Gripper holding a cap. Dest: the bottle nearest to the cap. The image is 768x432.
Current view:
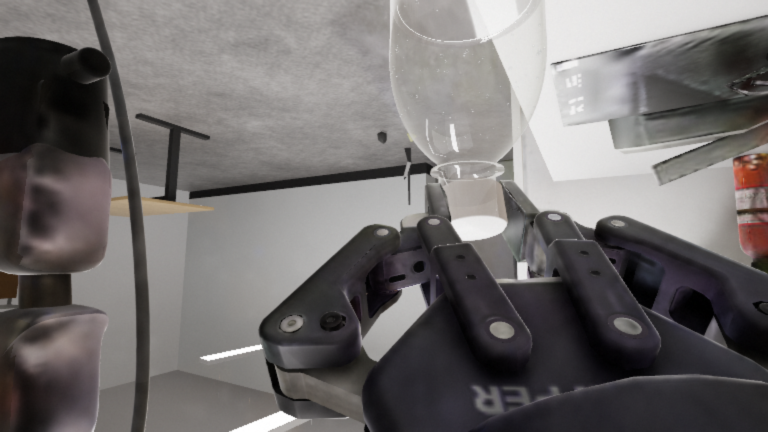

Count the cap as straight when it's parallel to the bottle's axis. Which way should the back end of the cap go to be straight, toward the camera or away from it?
Away from the camera, by 16.4°.
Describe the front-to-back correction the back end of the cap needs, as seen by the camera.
Leaning away from the camera
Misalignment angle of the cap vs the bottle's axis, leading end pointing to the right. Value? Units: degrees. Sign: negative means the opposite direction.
-5.3
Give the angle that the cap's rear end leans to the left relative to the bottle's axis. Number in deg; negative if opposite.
-5.3
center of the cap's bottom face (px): (468, 193)
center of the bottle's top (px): (466, 174)
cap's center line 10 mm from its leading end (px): (471, 213)
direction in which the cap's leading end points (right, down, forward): [-0.02, -0.91, 0.40]
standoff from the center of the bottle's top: 8.9 mm
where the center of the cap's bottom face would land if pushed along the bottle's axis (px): (468, 174)
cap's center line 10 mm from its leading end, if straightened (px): (469, 215)
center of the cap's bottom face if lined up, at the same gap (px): (466, 193)
